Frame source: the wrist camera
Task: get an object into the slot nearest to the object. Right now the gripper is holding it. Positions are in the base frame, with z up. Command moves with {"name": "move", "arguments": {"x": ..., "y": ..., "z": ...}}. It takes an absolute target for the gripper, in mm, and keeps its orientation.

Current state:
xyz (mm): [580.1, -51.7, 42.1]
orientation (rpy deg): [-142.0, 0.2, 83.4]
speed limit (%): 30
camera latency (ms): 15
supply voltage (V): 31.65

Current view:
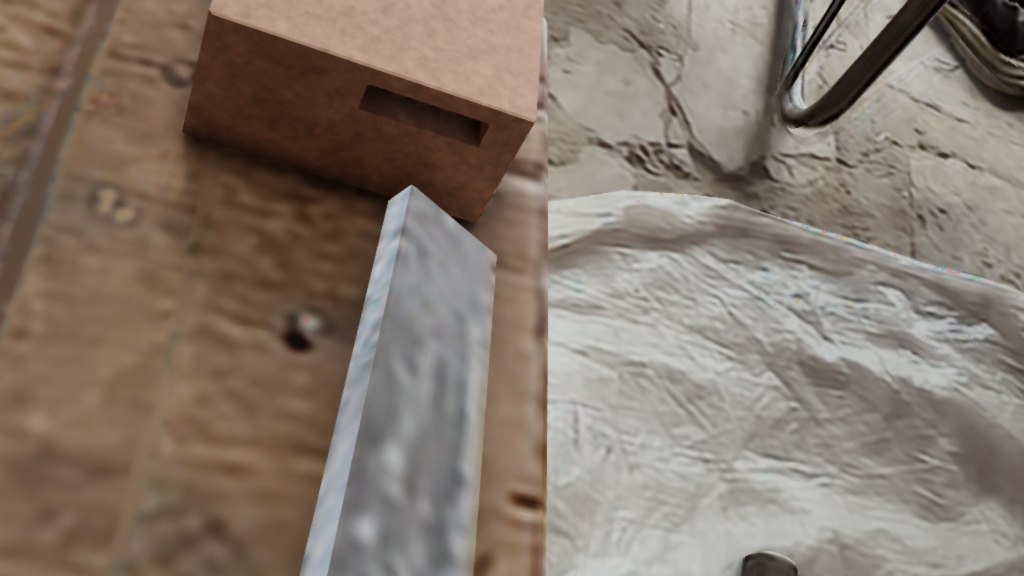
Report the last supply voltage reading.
31.65 V
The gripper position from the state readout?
[580.1, -51.7, 42.1]
